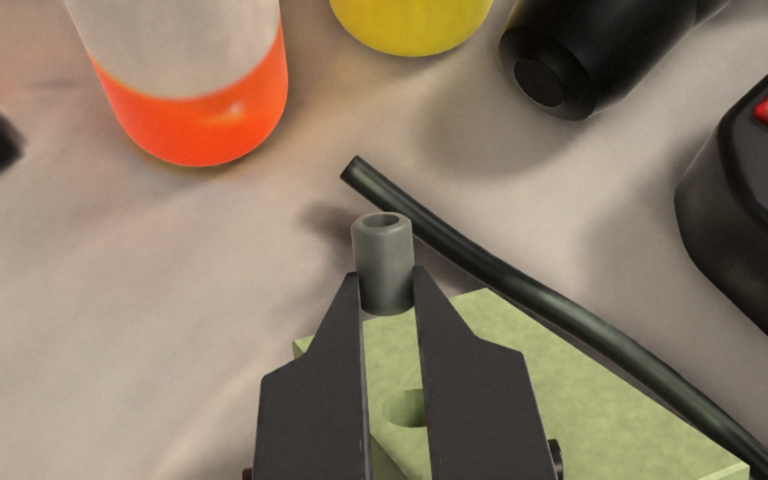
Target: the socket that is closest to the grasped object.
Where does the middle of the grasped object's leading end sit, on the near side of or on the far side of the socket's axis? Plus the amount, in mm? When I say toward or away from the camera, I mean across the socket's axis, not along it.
1.7 mm to the far side
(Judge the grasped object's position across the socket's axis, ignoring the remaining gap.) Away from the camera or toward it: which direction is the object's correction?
Toward the camera.
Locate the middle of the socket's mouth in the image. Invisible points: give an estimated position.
(416, 407)
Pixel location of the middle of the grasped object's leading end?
(388, 305)
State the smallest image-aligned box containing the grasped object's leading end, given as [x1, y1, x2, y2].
[358, 293, 417, 318]
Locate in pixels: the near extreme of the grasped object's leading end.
(388, 317)
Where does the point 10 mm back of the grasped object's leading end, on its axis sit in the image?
(383, 248)
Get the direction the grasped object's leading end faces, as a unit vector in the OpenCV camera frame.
[0.08, 0.93, 0.35]
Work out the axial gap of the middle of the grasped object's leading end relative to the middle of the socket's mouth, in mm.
18.7
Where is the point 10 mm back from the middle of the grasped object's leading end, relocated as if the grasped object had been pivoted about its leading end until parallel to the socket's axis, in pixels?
(383, 248)
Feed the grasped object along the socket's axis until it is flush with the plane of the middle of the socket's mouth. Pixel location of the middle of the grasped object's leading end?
(396, 403)
